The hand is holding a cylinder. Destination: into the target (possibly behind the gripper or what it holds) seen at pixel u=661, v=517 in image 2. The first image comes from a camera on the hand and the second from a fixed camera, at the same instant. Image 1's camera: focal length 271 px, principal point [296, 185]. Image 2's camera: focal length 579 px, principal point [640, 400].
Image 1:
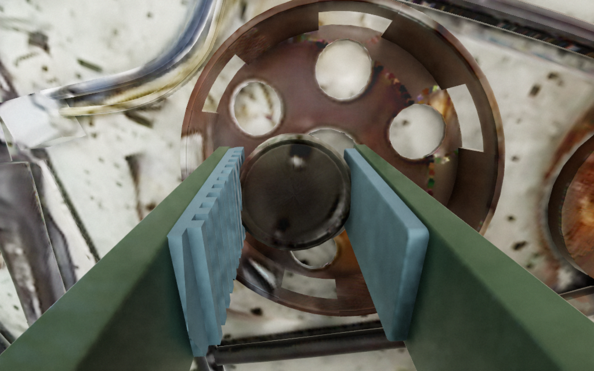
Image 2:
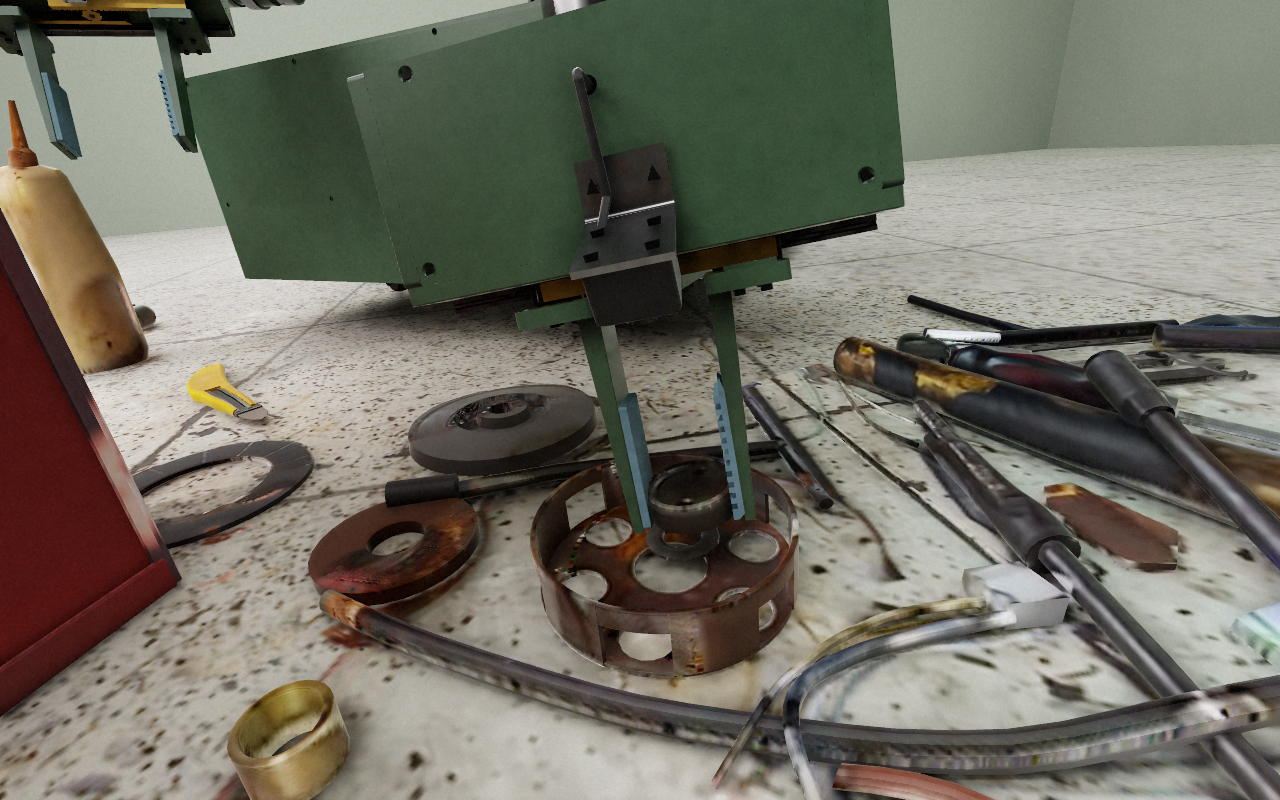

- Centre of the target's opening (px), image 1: [333, 176]
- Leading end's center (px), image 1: [293, 186]
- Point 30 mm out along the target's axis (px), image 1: [338, 204]
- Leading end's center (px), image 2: [694, 507]
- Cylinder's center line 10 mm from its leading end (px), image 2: [690, 484]
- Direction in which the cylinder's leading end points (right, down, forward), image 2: [0.21, 0.91, 0.35]
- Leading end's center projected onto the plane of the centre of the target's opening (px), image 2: [695, 513]
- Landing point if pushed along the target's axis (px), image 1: [294, 184]
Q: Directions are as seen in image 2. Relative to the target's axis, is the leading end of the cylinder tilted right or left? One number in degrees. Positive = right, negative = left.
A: 7.6
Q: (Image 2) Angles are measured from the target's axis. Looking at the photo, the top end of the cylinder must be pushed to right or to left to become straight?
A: right
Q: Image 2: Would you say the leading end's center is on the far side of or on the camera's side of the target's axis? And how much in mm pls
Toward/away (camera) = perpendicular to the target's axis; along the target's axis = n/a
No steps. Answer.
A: Far side, 2 mm
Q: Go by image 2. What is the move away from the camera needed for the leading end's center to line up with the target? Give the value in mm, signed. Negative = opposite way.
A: -2
